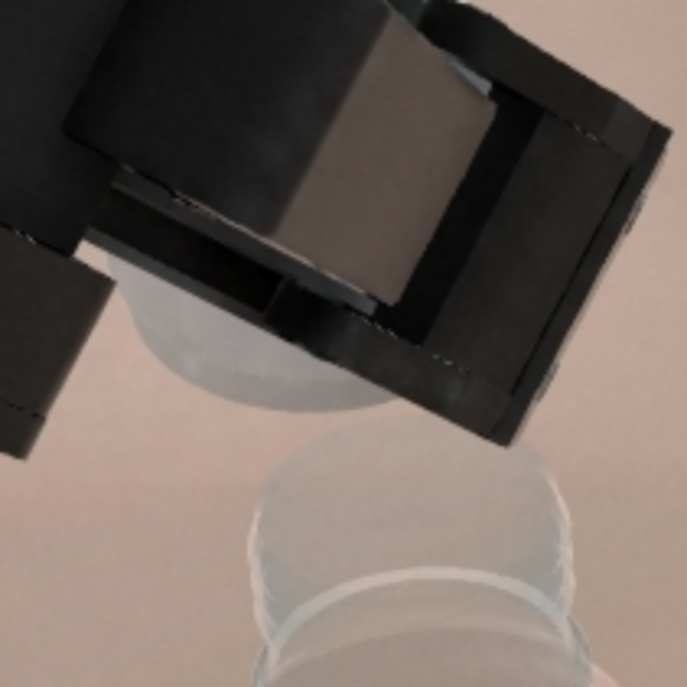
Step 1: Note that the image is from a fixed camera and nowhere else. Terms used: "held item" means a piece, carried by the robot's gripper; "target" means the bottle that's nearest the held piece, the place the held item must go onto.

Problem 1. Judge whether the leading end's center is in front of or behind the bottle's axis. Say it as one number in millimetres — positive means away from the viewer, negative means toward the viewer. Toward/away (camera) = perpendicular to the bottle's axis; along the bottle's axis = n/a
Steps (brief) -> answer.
Leading end at (305, 302), bottle at (408, 523)
Gap along the axis ≈ 18.5 mm
Pushed straight on, it lands at (324, 484)
Its miss has a component of 46.5 px away from the viewer
Scale that way ≈ 7.02 px/mm
Offset = 46.5 / 7.02 = 6.6 mm
Answer: 6.6

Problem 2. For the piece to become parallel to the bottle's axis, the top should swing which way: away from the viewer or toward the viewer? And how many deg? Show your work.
If it were straight, the piece would be seen about 57° from end-on
It's seen about 52° from end-on
Its top leans 57 - 52 = 5° toward the viewer, so its leading end points away from the viewer
Answer: Away, 5 degrees

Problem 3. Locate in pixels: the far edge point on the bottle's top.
(397, 431)

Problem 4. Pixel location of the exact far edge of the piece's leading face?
(298, 195)

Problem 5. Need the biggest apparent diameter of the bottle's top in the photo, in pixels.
322 px

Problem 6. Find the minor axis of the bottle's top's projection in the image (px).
188 px

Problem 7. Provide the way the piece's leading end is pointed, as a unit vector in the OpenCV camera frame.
[-0.08, 0.78, 0.63]

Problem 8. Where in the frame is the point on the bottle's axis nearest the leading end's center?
(391, 339)

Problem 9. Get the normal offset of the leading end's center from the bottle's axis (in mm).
9.3 mm
